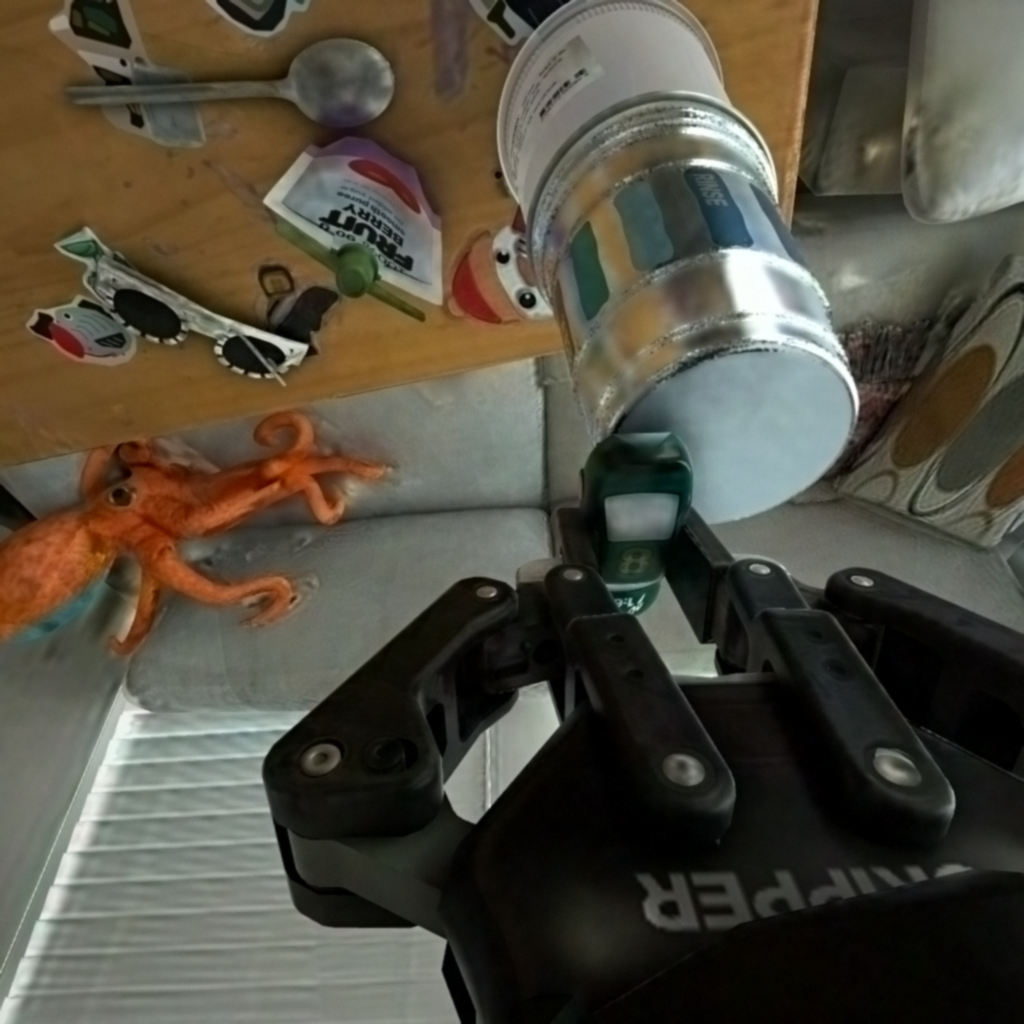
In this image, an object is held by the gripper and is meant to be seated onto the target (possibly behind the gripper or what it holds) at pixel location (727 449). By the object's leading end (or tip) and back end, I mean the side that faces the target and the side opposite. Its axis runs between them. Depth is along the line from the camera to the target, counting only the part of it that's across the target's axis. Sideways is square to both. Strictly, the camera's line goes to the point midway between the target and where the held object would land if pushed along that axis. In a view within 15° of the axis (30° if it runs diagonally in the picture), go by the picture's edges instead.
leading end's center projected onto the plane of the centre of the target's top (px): [617, 510]

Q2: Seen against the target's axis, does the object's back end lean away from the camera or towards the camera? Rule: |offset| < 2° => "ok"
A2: ok

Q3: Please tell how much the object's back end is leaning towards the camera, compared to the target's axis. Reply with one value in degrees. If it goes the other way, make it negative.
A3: -1
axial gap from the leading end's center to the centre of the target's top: 4.3 mm
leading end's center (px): [619, 522]
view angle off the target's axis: 47°

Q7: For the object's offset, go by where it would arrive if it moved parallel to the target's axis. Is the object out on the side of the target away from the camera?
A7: Yes

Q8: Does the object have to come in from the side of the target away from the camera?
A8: Yes
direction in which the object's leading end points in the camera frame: [-0.03, -0.77, 0.64]
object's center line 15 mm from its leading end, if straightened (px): [627, 564]
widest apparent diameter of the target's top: 268 px
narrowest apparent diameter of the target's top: 171 px

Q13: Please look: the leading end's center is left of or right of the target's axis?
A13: left
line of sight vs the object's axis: 53°
